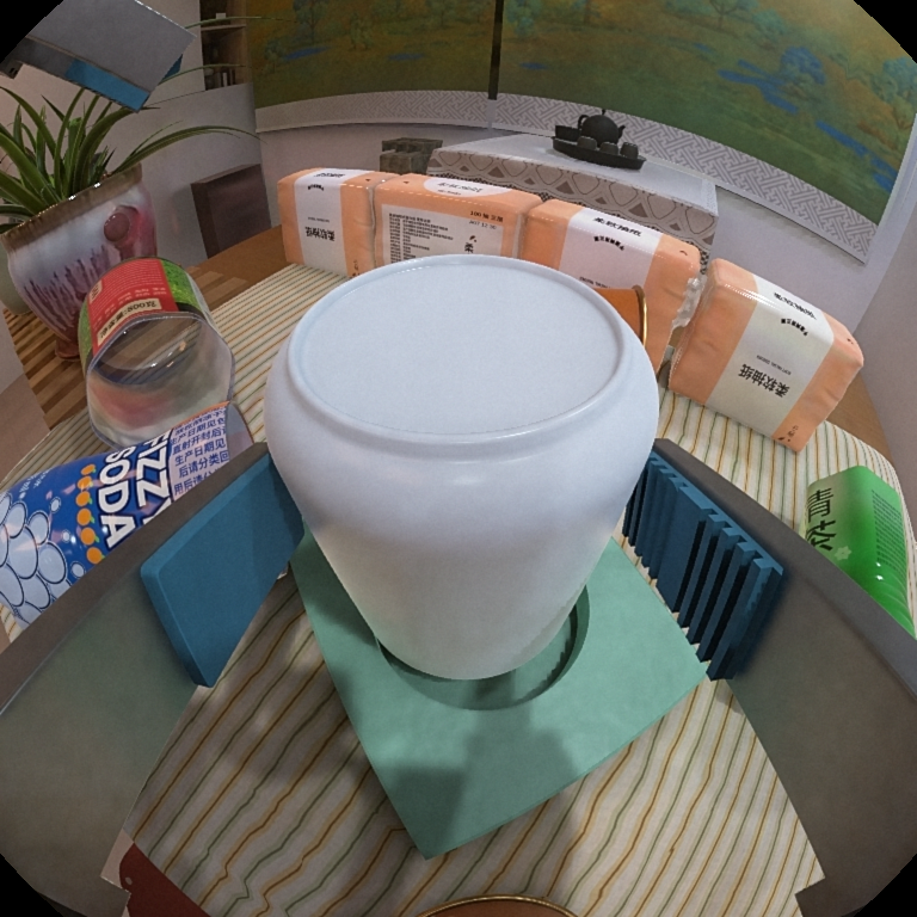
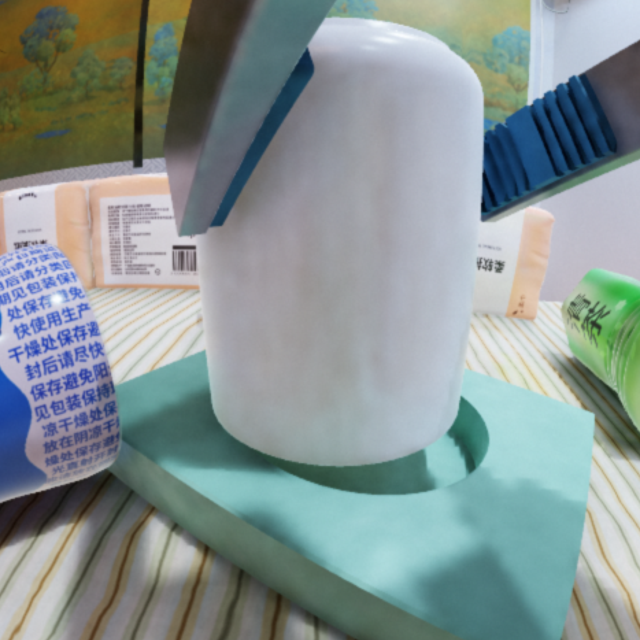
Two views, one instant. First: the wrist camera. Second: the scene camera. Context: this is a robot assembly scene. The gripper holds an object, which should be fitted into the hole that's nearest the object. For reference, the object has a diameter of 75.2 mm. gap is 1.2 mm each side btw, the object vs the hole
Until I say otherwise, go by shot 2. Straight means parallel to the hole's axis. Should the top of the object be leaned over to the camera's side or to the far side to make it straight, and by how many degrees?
To the far side, 2 degrees.
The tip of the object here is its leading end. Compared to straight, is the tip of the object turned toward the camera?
No
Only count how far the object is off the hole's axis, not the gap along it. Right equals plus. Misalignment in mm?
-9.5 mm
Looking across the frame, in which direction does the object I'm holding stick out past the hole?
To the left.
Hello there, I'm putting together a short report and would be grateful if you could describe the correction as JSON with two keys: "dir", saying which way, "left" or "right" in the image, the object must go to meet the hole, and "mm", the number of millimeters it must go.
{"dir": "right", "mm": 9.5}
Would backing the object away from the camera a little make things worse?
Yes
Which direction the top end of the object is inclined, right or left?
It is inclined to the left.
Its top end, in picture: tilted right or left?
left
